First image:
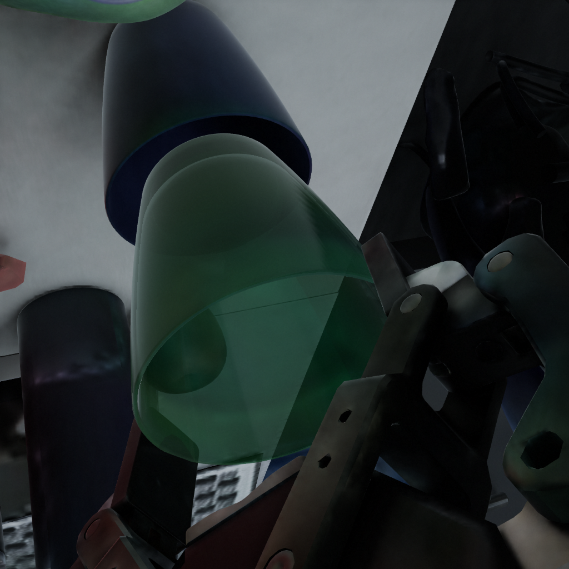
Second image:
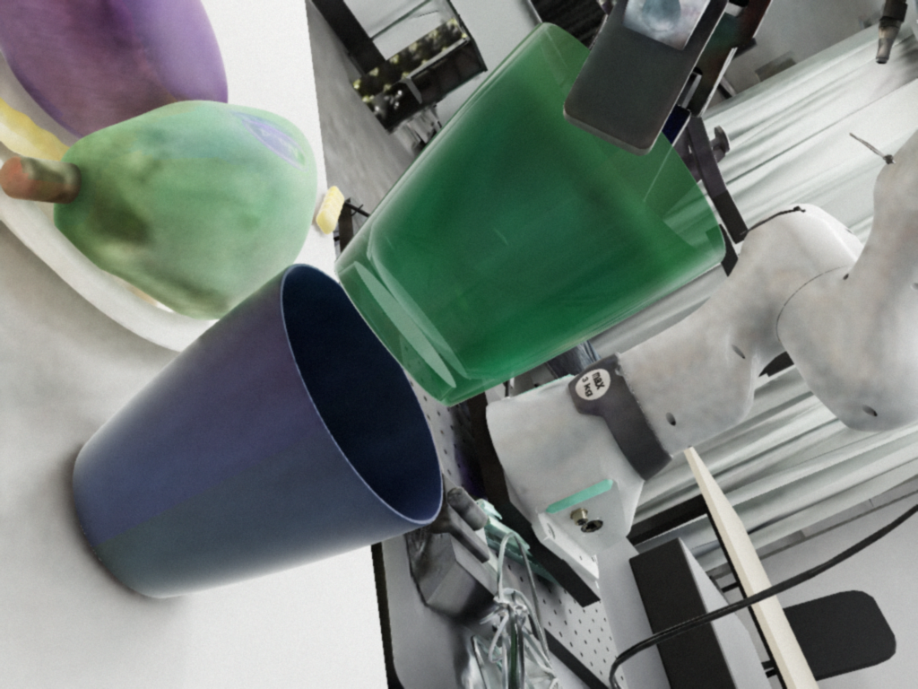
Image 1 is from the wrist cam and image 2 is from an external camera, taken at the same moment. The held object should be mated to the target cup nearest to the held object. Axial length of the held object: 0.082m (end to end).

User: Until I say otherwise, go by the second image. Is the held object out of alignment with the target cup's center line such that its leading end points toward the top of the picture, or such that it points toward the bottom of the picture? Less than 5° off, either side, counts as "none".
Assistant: down
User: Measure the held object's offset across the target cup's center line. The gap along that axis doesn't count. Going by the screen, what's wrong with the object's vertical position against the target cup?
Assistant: It's high
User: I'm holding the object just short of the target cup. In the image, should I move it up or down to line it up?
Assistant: down
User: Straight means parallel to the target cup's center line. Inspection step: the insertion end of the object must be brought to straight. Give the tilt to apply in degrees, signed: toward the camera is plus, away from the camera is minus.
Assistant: -10.0°
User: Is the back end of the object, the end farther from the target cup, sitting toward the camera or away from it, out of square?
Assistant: Away from it
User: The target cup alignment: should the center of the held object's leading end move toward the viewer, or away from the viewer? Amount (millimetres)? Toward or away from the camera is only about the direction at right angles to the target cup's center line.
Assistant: toward, 7.1 mm
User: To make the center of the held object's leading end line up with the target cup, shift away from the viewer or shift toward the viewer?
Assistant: toward
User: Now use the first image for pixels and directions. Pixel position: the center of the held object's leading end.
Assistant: [214, 195]
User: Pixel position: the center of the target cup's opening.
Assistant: [212, 191]
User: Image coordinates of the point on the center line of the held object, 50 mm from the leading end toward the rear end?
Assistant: [253, 294]
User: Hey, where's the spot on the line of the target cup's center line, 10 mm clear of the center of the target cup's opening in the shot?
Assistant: [218, 212]
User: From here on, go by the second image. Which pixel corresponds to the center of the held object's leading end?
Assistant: [391, 335]
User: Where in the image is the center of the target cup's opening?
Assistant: [365, 391]
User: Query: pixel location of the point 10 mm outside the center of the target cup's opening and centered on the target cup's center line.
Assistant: [396, 374]
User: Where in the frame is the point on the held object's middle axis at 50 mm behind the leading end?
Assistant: [534, 221]
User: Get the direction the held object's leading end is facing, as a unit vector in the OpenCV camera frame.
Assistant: [-0.78, 0.62, 0.07]
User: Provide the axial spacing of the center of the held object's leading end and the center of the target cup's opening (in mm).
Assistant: 11.6 mm
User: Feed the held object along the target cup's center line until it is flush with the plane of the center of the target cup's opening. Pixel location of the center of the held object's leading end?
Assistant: [356, 355]
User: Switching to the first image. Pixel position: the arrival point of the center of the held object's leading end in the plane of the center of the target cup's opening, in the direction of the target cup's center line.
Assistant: [206, 170]
